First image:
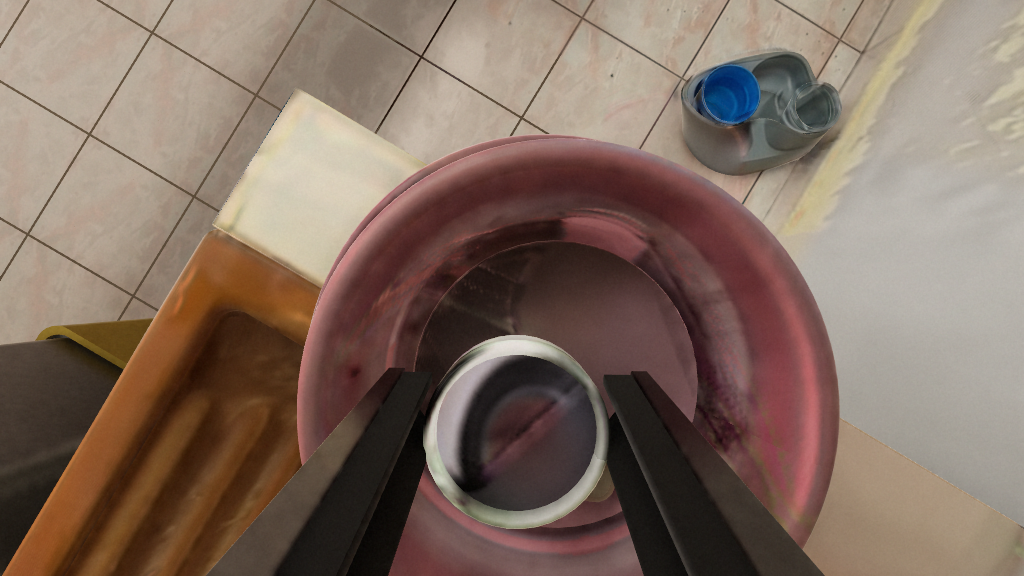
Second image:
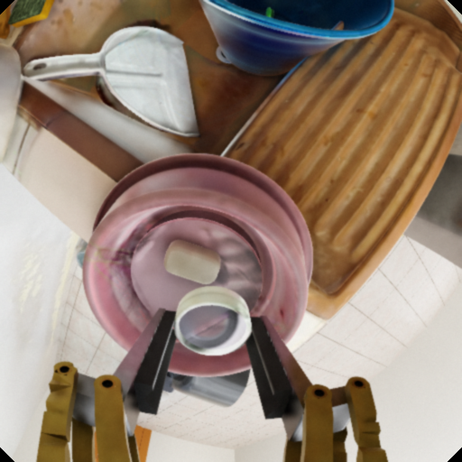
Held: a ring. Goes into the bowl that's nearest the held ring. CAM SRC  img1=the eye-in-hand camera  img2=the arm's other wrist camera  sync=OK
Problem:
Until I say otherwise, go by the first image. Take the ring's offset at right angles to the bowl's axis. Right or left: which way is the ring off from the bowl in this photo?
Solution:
It's off to the left.

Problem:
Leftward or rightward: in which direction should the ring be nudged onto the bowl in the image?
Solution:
Rightward

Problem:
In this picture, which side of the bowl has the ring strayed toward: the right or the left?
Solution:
It has strayed toward the left.
